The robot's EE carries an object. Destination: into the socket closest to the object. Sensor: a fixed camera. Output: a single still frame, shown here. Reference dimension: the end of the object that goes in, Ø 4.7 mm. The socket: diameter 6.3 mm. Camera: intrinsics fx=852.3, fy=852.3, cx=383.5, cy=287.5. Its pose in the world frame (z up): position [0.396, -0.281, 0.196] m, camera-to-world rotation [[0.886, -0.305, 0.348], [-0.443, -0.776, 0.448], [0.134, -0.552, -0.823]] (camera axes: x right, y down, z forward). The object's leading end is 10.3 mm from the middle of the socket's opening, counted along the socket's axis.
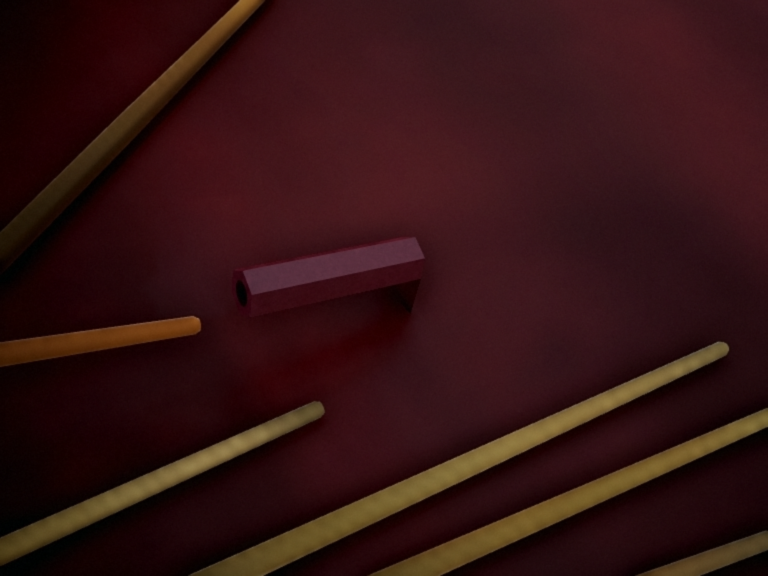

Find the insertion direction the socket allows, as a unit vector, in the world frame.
[0.98, 0.00, -0.20]
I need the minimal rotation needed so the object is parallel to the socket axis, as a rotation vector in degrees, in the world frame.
[0, -5, 1]
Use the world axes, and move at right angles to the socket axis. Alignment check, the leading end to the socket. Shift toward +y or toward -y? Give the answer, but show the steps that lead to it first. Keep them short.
Move toward the bottom of the picture ≈ -5.0 mm, along [-0.11, -0.84, -0.52]
Move further from the camera ≈ -4.3 mm, along [-0.17, 0.54, -0.83]
y: -5.0 × -0.84 + -4.3 × 0.54 = 1.9 mm
Answer: +y
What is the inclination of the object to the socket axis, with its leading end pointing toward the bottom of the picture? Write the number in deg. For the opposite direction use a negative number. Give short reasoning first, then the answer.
Leading end at (198, 324)
30 mm back along its center line: (64, 344)
If it were straight, that would be at (64, 354)
The difference has a component of 9.3 px toward the top of the picture
At about 4.7 px/mm, that's 9.3 / 4.7 = 2.0 mm
Its tail end leans asin(2.0 / 30) = 4° that way, so its leading end points toward the bottom of the picture
Answer: 4
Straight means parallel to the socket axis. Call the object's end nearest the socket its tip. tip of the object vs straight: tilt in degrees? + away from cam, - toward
+3°
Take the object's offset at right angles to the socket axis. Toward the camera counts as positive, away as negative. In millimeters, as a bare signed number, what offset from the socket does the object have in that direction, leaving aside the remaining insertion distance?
-4.3
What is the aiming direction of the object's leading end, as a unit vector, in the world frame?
[0.96, -0.02, -0.28]
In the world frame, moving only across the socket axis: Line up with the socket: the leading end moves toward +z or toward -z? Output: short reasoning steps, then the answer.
Move toward the bottom of the picture ≈ -5.0 mm, along [-0.11, -0.84, -0.52]
Move further from the camera ≈ -4.3 mm, along [-0.17, 0.54, -0.83]
z: -5.0 × -0.52 + -4.3 × -0.83 = 6.2 mm
Answer: +z
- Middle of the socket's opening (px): (241, 293)
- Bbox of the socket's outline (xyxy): [235, 279, 247, 306]
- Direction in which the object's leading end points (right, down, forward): [0.82, -0.12, 0.55]
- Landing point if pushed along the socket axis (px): (239, 315)
